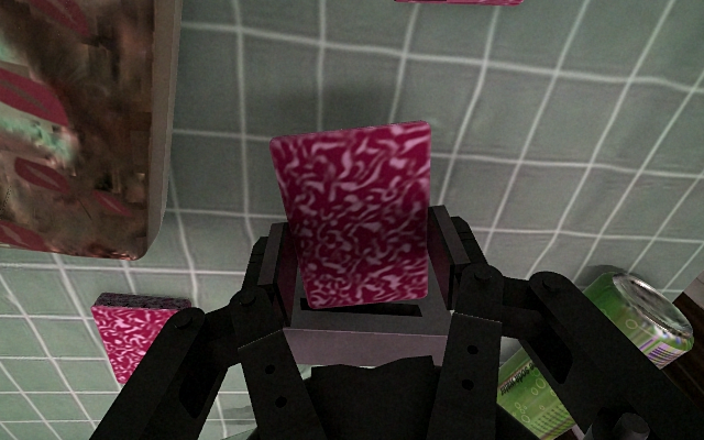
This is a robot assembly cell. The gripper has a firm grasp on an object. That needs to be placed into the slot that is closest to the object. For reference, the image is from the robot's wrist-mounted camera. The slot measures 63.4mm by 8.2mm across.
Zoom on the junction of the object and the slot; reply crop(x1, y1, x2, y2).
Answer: crop(260, 90, 550, 380)
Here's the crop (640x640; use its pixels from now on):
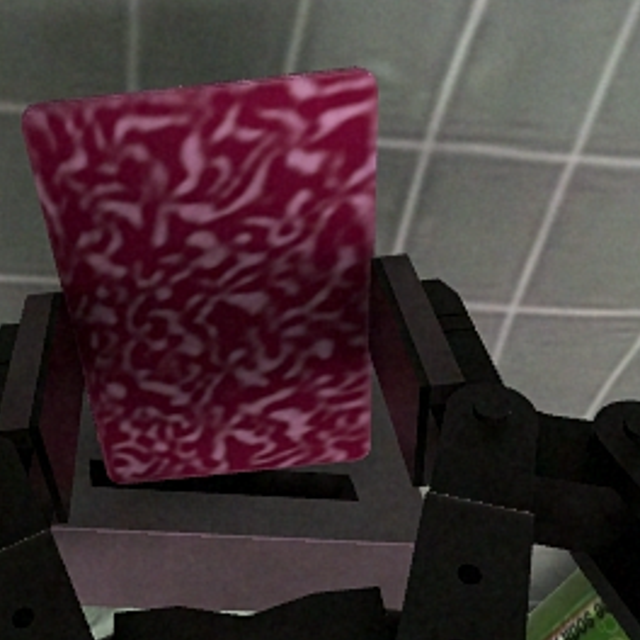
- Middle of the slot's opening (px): x=225, y=480
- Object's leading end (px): x=237, y=471
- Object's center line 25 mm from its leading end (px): x=227, y=387
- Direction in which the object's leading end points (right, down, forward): [0.10, 0.81, 0.57]
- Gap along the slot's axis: 10.3 mm
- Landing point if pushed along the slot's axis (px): x=228, y=502
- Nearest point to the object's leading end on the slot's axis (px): x=233, y=449
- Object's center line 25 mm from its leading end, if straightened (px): x=259, y=388

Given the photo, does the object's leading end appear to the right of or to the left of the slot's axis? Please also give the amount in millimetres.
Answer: 2.1 mm right

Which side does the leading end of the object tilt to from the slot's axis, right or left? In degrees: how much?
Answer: 15° right

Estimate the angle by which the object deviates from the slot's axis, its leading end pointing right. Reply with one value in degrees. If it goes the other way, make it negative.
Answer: +15

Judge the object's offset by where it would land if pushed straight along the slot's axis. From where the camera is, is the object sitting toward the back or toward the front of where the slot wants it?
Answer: front

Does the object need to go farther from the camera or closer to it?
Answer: Farther from the camera, by 6.1 mm.

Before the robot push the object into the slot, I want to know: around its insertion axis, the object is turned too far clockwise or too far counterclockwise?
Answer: Too far clockwise
